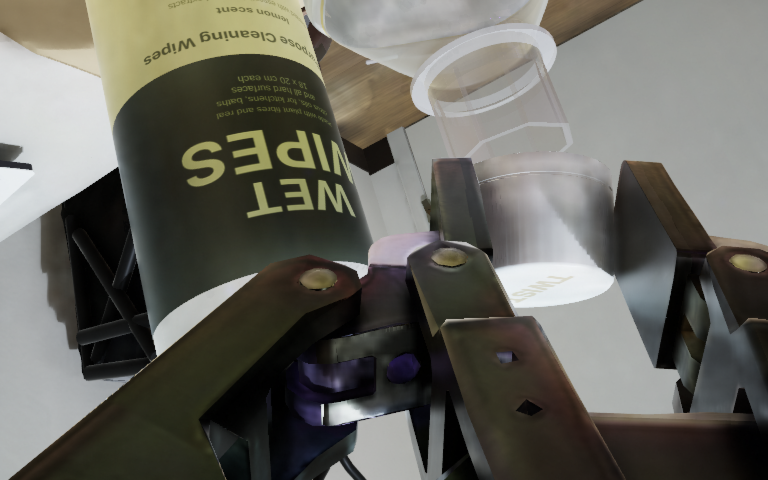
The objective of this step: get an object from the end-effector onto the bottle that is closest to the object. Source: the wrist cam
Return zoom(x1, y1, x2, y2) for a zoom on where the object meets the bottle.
zoom(320, 0, 670, 350)
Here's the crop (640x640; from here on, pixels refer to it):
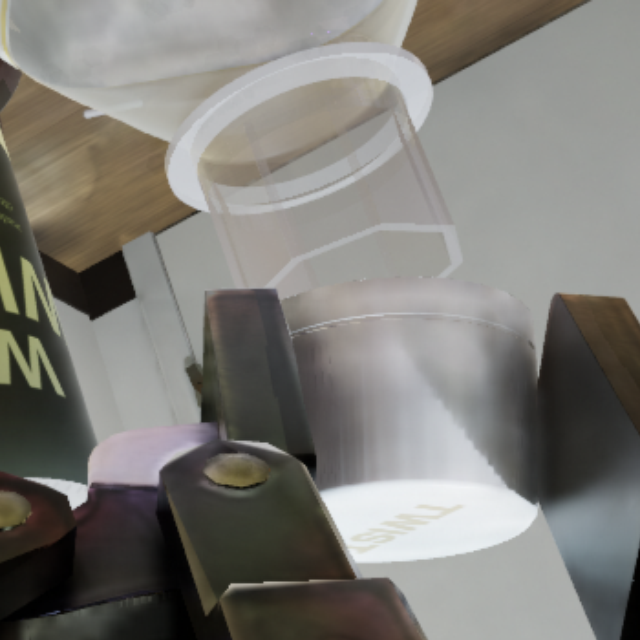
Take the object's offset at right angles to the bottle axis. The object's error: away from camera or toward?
Toward the camera.
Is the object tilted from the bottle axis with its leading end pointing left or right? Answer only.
right
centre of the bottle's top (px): [355, 284]
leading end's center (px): [382, 337]
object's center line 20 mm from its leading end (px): [394, 512]
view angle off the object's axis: 67°
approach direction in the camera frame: [-0.27, -0.89, 0.37]
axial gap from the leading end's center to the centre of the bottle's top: 9.2 mm
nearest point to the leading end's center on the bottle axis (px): [382, 354]
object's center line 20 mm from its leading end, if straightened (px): [445, 503]
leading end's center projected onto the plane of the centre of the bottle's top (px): [355, 266]
